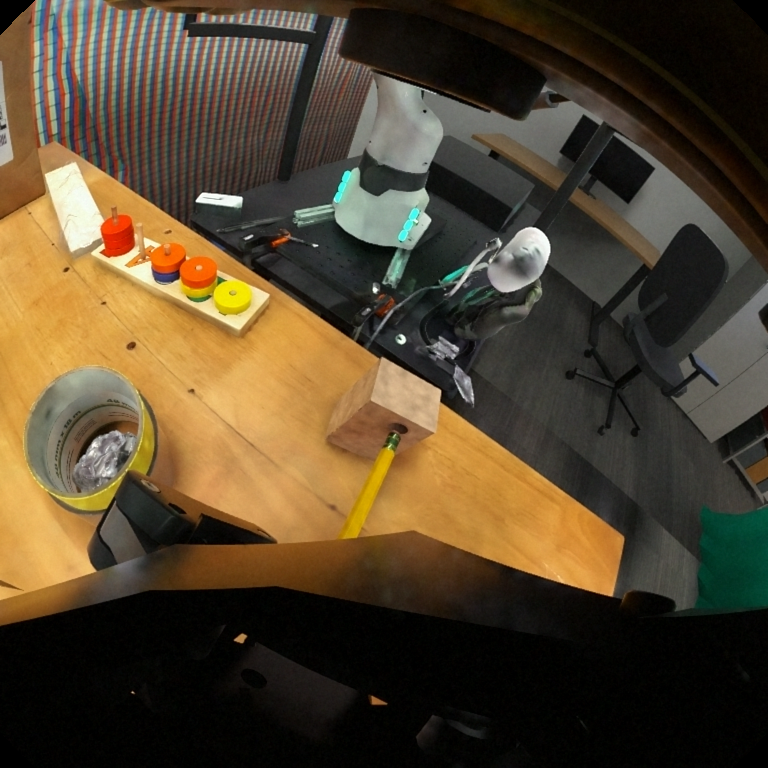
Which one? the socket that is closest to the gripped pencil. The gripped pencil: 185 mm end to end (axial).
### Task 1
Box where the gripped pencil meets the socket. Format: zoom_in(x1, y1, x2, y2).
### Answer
zoom_in(350, 420, 450, 520)
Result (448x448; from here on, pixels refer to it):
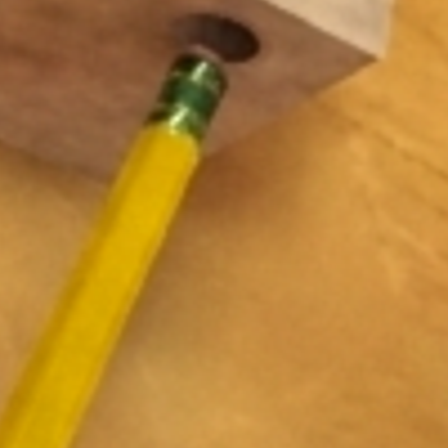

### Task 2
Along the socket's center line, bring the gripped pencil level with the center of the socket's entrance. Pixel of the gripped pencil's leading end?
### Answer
(209, 52)

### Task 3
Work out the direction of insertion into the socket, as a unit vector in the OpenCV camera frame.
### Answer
[0.19, -0.77, 0.61]

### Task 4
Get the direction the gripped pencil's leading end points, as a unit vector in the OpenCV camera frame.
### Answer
[0.32, -0.55, 0.77]

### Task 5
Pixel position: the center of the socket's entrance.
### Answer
(214, 39)

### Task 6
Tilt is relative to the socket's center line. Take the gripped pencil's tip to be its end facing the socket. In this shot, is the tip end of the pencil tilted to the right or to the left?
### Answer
It's tilted to the right.

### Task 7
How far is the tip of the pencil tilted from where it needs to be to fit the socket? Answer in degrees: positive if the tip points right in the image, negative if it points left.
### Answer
+10°

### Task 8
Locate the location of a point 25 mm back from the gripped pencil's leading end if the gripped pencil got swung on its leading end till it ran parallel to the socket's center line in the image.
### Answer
(177, 210)

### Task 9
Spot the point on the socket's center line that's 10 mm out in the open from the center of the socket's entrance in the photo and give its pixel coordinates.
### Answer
(202, 98)

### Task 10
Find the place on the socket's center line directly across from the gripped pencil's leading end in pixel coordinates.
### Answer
(213, 45)

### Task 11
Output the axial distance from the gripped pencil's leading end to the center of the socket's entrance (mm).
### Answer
1.1

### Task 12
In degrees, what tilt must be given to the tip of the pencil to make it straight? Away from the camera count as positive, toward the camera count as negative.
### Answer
-15°

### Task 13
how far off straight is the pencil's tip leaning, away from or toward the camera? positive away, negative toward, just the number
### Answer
+15°

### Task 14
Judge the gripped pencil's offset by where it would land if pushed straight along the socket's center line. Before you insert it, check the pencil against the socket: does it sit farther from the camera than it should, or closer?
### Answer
Farther

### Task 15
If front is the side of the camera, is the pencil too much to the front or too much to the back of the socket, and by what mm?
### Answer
Too much to the back, 4.0 mm.

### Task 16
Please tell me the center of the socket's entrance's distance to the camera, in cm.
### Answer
23.2 cm

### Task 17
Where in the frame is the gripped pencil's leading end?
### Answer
(207, 58)
